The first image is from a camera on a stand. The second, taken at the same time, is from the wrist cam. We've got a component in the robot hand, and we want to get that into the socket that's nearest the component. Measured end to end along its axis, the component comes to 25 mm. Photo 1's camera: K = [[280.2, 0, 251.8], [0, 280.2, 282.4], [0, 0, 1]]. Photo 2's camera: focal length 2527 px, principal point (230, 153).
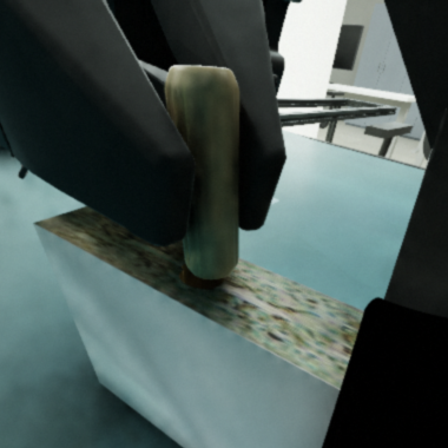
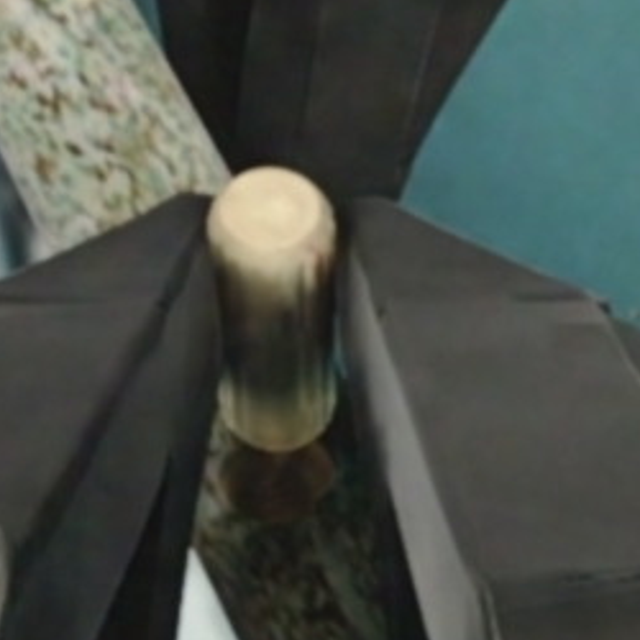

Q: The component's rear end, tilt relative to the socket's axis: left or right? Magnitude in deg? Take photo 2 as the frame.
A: right, 1°
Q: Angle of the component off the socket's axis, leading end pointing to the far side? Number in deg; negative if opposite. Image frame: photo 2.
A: 6
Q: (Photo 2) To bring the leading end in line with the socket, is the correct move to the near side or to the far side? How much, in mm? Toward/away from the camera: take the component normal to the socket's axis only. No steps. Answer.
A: near side, 3.1 mm
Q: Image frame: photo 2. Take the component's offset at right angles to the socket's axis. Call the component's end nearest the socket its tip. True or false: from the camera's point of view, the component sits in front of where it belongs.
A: False
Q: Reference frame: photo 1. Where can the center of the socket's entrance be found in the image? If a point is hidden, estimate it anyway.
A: (203, 273)
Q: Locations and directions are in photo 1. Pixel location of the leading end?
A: (212, 270)
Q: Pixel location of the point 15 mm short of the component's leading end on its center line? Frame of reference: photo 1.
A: (207, 166)
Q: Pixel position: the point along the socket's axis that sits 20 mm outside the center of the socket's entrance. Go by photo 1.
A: (202, 141)
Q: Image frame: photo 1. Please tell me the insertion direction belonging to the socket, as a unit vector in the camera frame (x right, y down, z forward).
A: [-0.10, 0.78, 0.62]
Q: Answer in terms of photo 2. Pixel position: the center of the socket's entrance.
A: (278, 474)
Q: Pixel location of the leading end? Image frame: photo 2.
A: (277, 414)
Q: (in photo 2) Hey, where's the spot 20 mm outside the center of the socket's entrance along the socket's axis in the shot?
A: (269, 288)
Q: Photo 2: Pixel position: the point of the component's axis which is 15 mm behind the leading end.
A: (273, 293)
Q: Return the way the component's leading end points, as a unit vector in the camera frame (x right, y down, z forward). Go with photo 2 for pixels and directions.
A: [0.03, 0.61, 0.79]
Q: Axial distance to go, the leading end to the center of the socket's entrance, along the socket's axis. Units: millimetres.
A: 2.7 mm
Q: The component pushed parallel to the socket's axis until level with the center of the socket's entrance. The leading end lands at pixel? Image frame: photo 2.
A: (278, 438)
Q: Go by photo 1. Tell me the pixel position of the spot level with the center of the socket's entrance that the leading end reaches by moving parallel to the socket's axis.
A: (212, 283)
